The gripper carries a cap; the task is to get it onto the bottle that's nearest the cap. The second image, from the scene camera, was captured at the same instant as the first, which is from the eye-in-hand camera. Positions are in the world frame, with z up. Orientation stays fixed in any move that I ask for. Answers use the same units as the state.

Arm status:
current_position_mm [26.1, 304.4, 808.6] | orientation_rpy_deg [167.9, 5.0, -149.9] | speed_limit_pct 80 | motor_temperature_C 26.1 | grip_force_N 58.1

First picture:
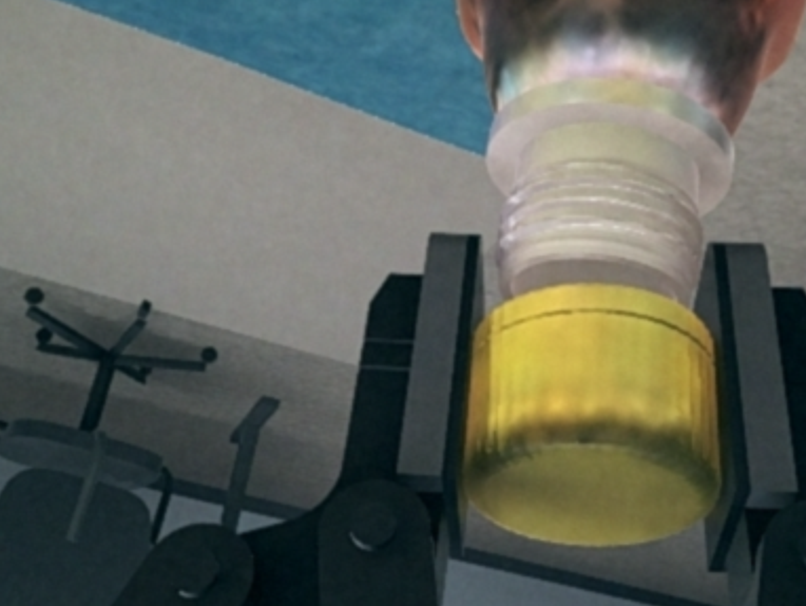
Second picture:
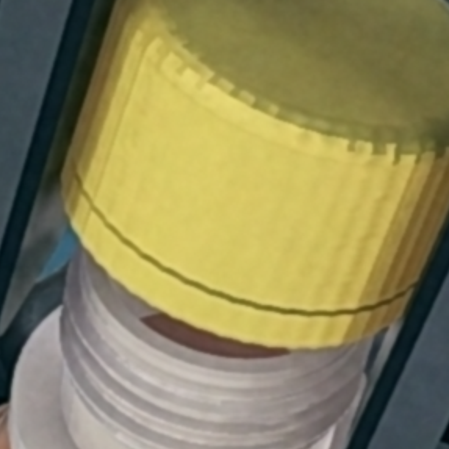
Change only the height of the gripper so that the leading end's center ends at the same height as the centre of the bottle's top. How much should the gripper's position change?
[0.0, 0.0, -6.4]
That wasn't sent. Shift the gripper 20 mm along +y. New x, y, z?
[26.1, 324.4, 808.6]
